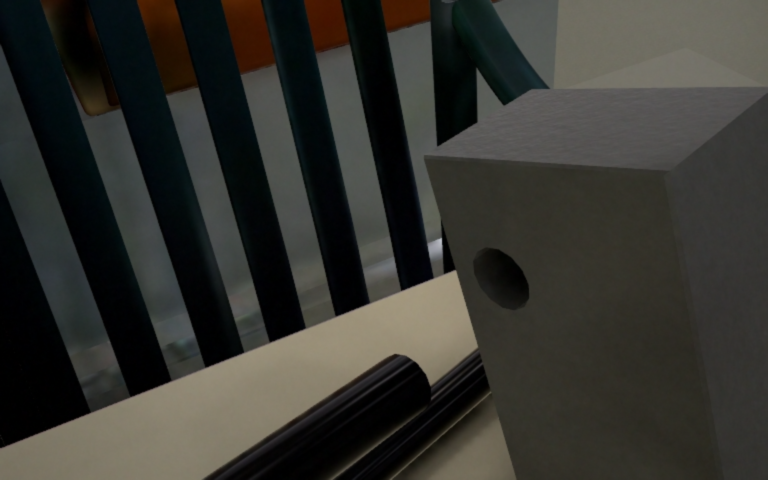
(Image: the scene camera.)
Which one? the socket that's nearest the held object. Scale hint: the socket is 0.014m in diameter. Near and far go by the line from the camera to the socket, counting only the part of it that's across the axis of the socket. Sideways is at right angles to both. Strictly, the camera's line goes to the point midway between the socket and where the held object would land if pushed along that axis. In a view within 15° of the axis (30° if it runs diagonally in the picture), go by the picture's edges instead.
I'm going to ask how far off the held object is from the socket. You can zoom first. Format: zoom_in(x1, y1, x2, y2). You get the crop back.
zoom_in(160, 20, 620, 480)
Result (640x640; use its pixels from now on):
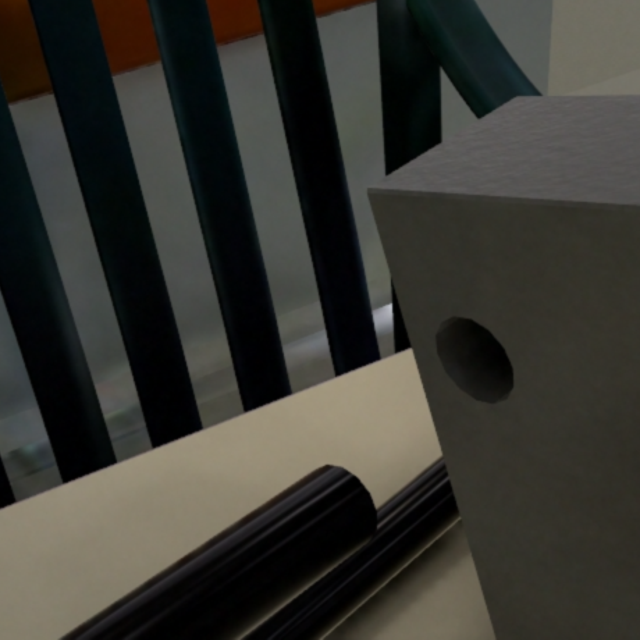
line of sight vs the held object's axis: 49°
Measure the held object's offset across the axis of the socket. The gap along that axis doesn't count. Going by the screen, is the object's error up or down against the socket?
The error is down on the screen.
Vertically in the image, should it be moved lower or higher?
Higher
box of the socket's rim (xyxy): [436, 316, 513, 403]
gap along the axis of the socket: 28 mm
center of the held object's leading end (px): (342, 505)
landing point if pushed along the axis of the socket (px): (476, 397)
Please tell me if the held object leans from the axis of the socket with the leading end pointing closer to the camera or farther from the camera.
farther
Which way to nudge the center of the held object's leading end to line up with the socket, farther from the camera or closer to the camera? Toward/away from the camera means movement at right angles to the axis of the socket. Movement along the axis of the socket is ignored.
closer
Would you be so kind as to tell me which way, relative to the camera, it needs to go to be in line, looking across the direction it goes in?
Toward the camera
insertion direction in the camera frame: [0.70, -0.46, 0.55]
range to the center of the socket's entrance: 17.7 cm
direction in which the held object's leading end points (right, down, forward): [0.63, -0.33, 0.70]
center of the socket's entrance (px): (473, 360)
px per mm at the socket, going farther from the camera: 4.4
